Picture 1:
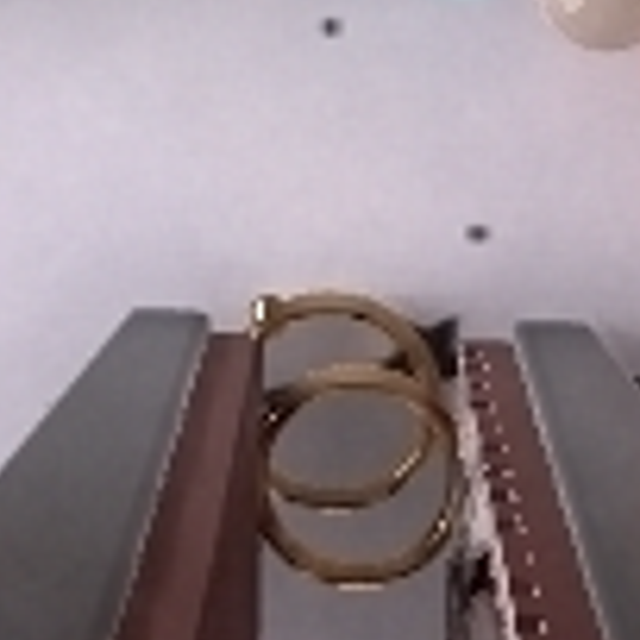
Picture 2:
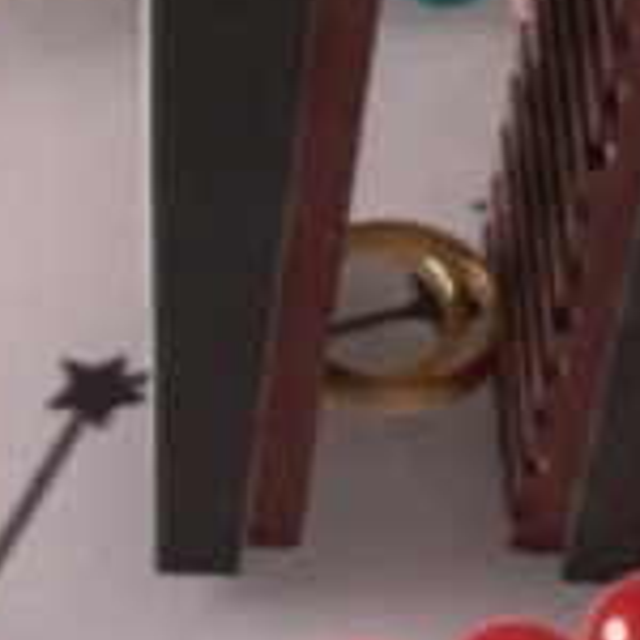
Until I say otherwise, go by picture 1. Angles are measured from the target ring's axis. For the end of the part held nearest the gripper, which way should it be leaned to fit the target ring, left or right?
left
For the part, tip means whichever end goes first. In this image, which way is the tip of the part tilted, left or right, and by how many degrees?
Left, 3.7 degrees
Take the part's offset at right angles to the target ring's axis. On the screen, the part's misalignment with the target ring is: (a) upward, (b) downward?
(b) downward
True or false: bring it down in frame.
False
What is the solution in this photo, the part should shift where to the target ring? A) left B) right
A
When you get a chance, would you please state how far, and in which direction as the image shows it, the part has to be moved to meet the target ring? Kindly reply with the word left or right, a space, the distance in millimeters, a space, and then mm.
left 2.2 mm
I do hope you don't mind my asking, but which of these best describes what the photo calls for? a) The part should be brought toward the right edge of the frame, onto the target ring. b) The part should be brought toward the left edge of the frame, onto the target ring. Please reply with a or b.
b
